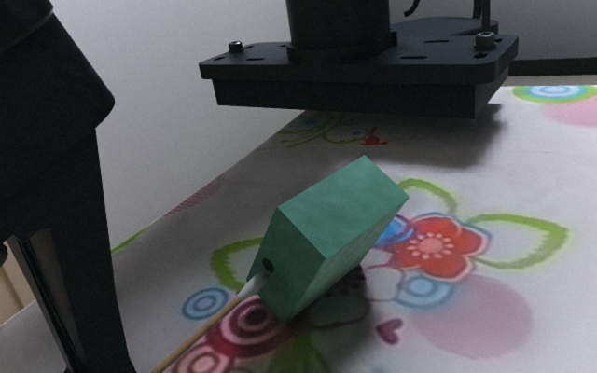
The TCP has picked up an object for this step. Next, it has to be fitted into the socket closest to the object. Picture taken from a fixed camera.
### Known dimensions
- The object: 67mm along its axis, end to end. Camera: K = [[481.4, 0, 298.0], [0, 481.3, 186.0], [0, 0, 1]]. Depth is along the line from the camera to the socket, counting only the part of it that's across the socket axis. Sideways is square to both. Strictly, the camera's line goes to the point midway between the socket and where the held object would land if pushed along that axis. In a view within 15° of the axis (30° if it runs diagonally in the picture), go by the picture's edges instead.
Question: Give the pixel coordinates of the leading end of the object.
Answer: (267, 273)
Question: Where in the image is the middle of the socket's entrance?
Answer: (268, 265)
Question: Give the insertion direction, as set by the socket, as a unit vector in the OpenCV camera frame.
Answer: [0.69, -0.41, 0.60]
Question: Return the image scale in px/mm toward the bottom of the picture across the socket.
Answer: 3.3
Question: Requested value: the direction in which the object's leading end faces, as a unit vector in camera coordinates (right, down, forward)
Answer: [0.66, -0.52, 0.55]
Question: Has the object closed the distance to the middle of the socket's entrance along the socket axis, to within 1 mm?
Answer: yes
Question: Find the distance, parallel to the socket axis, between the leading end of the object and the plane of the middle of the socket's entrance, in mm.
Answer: 0.7 mm
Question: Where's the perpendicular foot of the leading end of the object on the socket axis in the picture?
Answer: (266, 266)
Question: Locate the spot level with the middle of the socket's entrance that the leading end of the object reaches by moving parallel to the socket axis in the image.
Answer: (269, 272)
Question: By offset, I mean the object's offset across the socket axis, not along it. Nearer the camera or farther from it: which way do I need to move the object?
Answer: Nearer the camera.
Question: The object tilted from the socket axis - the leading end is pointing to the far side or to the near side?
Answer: near side
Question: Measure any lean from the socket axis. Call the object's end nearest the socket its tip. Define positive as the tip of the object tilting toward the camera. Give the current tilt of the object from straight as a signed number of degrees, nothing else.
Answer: 4
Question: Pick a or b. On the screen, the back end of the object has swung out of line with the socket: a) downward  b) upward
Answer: a
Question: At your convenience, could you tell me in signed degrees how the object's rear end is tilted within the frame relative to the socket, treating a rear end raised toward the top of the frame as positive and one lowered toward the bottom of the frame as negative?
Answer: -6°
